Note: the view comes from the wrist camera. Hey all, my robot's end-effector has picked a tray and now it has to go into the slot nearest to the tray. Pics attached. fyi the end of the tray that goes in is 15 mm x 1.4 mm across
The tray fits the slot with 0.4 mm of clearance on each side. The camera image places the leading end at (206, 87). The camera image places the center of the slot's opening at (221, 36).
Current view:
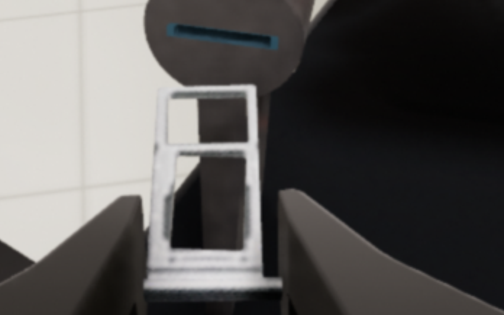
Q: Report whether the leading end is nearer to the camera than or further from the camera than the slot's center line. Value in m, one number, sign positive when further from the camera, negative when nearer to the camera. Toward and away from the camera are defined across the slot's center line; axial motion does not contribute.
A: -0.0005

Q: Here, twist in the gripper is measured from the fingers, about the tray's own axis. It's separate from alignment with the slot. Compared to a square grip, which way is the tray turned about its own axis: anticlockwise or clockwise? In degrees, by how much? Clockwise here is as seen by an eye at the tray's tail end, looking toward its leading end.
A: 0°

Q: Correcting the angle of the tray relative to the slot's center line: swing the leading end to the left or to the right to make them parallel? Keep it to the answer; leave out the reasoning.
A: Right

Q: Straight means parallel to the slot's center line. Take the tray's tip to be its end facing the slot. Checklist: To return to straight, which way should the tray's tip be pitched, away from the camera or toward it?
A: The tip should be pitched 13° away from the camera.

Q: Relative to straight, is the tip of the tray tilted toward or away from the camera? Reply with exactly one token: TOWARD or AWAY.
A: TOWARD

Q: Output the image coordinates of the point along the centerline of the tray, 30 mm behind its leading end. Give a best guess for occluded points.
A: (207, 277)

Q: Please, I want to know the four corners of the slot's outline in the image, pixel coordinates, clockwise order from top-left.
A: (174, 24), (270, 36), (270, 48), (174, 35)

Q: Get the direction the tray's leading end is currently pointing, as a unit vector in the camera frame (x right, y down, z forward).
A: [0.00, -0.75, 0.66]

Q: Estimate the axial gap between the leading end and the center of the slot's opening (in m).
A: 0.0140 m

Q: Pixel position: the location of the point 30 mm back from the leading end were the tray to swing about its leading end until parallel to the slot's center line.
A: (154, 235)
